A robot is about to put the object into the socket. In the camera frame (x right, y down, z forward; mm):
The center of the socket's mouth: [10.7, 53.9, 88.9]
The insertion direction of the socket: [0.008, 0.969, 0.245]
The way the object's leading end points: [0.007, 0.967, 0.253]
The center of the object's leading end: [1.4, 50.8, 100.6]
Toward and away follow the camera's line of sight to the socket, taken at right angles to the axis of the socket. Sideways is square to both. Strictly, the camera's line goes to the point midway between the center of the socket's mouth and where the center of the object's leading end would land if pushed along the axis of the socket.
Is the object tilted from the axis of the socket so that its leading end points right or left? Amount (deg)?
0°

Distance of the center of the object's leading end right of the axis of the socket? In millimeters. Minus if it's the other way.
-10.1

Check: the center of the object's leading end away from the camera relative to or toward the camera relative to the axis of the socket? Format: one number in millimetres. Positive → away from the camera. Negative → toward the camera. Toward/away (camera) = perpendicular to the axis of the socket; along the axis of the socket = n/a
11.4
